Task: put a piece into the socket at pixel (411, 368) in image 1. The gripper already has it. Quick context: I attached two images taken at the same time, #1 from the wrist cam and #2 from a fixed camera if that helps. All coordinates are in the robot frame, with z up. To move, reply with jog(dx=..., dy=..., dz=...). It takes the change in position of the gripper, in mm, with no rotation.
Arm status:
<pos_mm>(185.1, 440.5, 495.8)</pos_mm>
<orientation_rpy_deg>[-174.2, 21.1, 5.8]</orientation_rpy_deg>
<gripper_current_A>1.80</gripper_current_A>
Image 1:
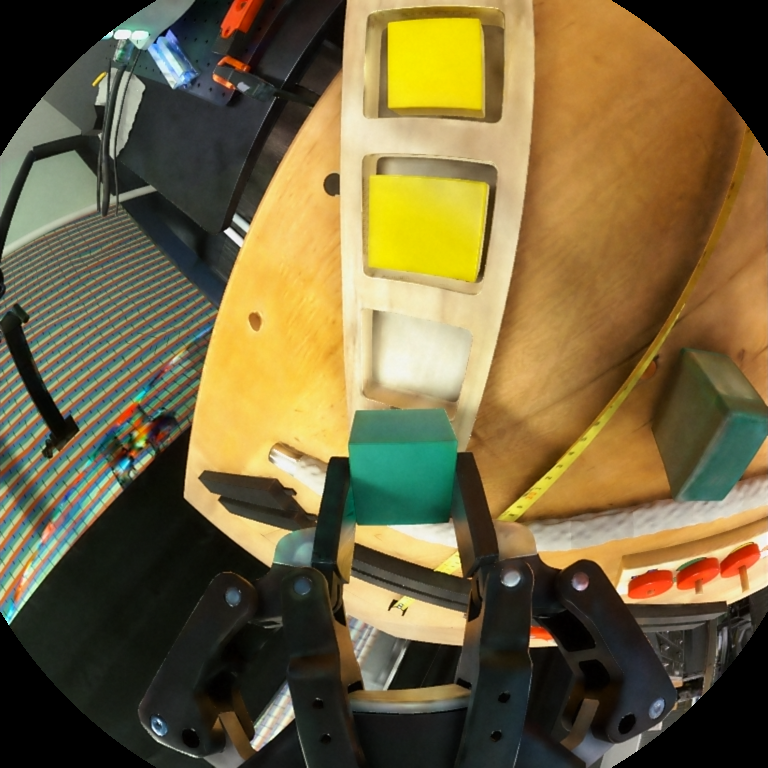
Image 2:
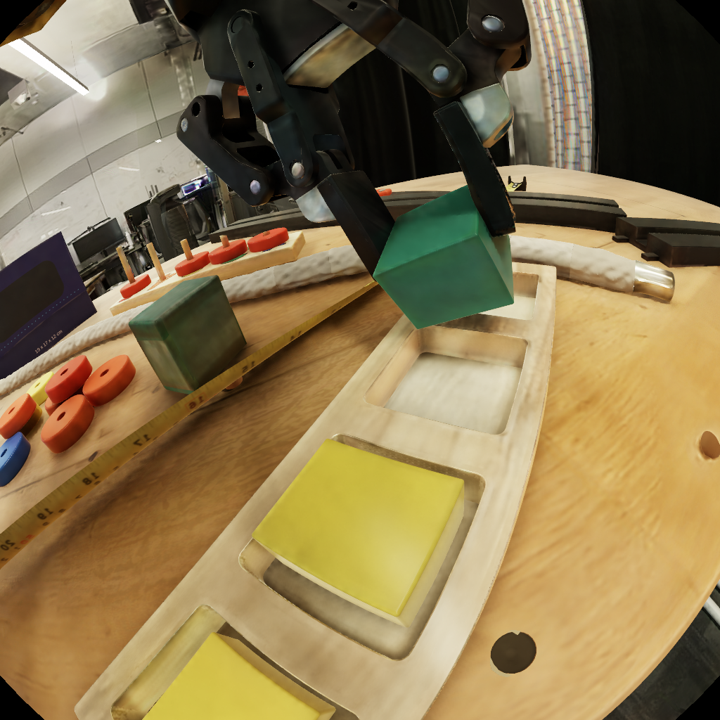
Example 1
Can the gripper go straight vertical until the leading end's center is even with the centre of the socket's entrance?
jog(dx=0.0, dy=0.0, dz=-13.8)

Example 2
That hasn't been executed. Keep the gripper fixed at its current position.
jog(dx=0.0, dy=0.0, dz=0.0)
